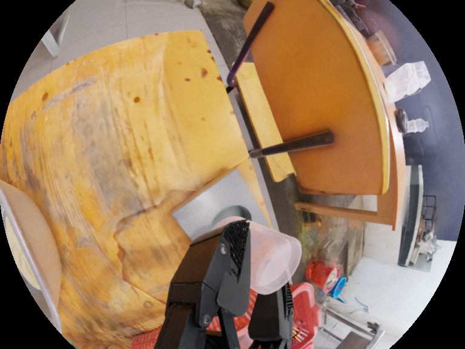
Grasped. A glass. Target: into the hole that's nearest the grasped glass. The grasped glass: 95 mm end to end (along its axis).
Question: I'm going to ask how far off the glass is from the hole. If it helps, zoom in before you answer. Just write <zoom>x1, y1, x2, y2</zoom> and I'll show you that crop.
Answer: <zoom>160, 160, 320, 320</zoom>
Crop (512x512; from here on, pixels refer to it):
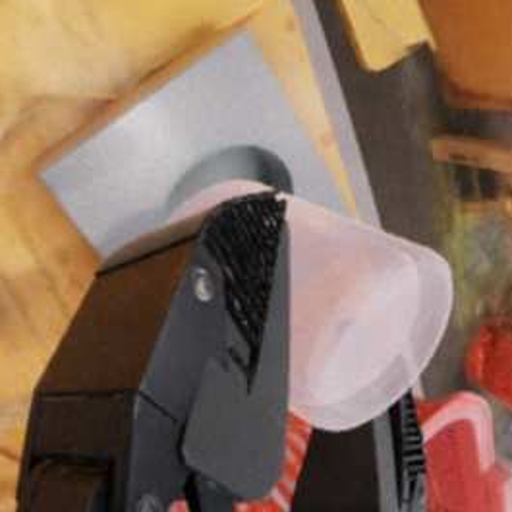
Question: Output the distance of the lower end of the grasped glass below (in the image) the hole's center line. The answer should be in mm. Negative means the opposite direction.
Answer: 6.4
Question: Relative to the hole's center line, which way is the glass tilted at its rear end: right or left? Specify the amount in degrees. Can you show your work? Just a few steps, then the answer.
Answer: Leading end at (221, 254)
50 mm back along its center line: (295, 296)
If it were straight, that would be at (286, 306)
The difference has a component of 9.2 px right
At about 2.86 px/mm, that's 9.2 / 2.86 = 3.2 mm
Its rear end leans asin(3.2 / 50) = 4° that way, so its leading end points left
So: 4 deg right
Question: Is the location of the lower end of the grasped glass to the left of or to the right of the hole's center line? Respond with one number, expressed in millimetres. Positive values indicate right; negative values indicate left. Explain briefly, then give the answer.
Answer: Leading end at (221, 254), hole at (229, 213)
Gap along the axis ≈ 30.3 mm
Pushed straight in, it lands at (194, 231)
Its miss has a component of 36.0 px left
Scale that way ≈ 2.09 px/mm
Offset = 36.0 / 2.09 = 17.2 mm
So: -17.2
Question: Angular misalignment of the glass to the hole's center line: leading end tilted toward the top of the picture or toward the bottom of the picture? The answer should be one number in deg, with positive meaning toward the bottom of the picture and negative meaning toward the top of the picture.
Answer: 3
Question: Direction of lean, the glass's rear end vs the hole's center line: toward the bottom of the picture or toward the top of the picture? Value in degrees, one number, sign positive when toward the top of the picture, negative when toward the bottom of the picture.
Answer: 3
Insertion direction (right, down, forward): [-0.42, 0.02, 0.91]
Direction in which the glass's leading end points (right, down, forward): [-0.47, 0.07, 0.88]
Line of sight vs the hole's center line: 30 deg
